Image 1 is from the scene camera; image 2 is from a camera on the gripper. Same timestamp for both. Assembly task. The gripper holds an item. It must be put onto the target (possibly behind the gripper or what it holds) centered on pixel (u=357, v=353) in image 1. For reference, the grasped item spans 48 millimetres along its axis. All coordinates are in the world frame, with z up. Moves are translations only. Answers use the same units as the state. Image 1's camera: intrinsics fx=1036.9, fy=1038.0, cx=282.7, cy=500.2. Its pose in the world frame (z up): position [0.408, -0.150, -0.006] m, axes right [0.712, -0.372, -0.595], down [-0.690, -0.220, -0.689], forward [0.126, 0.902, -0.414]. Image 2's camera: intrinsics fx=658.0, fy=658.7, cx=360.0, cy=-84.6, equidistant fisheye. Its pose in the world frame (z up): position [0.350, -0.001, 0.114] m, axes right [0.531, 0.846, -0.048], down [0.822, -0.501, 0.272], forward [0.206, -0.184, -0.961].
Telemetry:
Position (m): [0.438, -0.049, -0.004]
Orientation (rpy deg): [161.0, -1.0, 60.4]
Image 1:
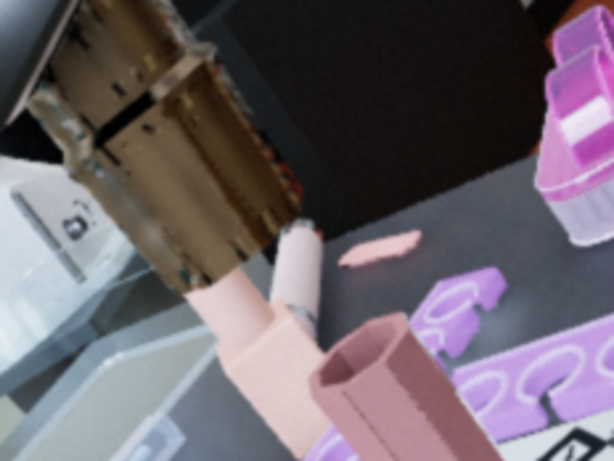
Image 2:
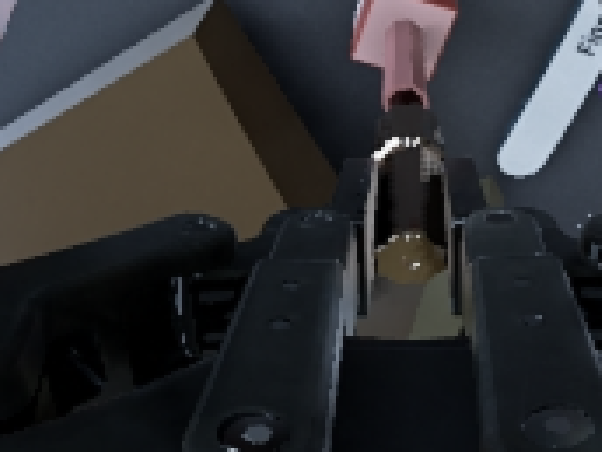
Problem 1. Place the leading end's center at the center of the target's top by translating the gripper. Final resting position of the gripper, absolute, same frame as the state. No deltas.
[0.440, -0.051, -0.021]
